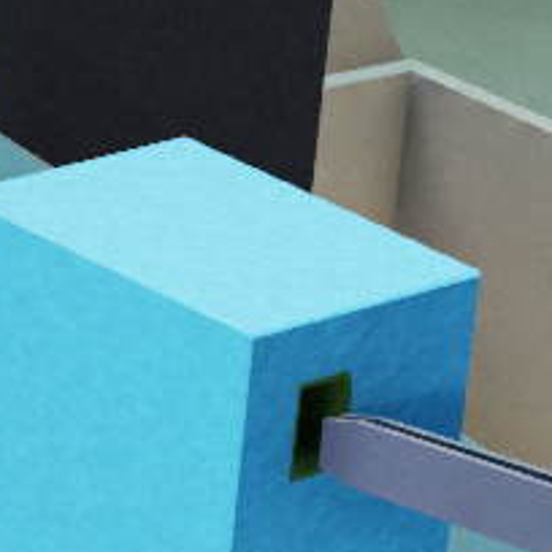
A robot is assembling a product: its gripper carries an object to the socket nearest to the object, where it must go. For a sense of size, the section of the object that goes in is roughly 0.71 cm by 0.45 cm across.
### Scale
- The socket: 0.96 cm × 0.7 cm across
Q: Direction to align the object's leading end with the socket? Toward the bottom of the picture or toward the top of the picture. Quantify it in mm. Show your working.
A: Leading end at (334, 440), socket at (321, 425)
Gap along the axis ≈ 2.5 mm
Pushed straight in, it lands at (317, 431)
Its miss has a component of 7.4 px toward the bottom of the picture
Scale that way ≈ 9.75 px/mm
Offset = 7.4 / 9.75 = 0.8 mm
Answer: 0.8 mm up

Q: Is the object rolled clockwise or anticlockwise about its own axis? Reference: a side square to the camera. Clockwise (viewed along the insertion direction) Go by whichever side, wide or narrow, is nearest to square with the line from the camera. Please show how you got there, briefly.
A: Across its leading end, its midline runs from (331, 466) to (337, 413)
Square to the camera, that would run from (325, 466) to (343, 414)
So it's rolled about 21° anticlockwise
Answer: anticlockwise

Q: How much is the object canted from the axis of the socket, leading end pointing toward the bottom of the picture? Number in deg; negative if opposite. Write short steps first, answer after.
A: Leading end at (334, 440)
20 mm back along its center line: (478, 491)
If it were straight, that would be at (474, 508)
The difference has a component of 16.4 px toward the top of the picture
At about 9.94 px/mm, that's 16.4 / 9.94 = 1.6 mm
Its tail end leans asin(1.6 / 20) = 5° that way, so its leading end points toward the bottom of the picture
Answer: 5

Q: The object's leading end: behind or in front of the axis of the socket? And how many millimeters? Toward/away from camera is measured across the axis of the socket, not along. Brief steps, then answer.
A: Leading end at (334, 440), socket at (321, 425)
Gap along the axis ≈ 2.5 mm
Pushed straight in, it lands at (317, 431)
Its miss has a component of 1.1 px toward the viewer
Scale that way ≈ 6.1 px/mm
Offset = 1.1 / 6.1 = 0.2 mm
Answer: 0.2 mm in front
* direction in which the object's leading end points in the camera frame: [-0.74, -0.29, 0.60]
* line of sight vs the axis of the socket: 51°
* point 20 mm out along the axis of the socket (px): (460, 493)
